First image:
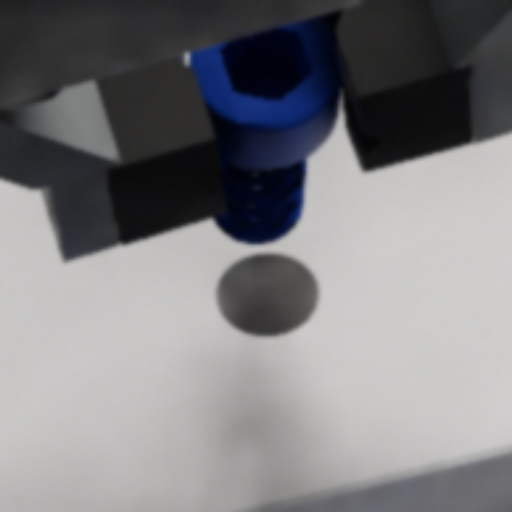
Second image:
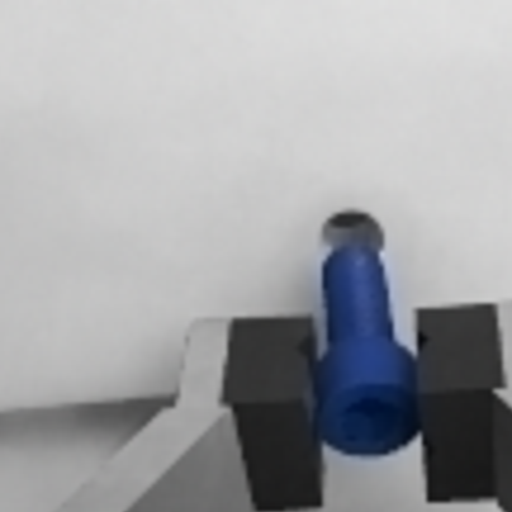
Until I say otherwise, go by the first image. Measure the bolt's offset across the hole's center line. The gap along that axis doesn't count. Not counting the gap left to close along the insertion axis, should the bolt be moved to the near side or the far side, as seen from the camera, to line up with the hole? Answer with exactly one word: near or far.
near
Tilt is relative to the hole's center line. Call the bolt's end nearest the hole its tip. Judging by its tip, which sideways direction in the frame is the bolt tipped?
Left
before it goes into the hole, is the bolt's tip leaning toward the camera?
no
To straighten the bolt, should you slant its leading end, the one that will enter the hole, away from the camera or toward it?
toward
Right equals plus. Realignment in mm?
1 mm
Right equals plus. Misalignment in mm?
-1 mm
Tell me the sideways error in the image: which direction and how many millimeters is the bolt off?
Left, 1 mm
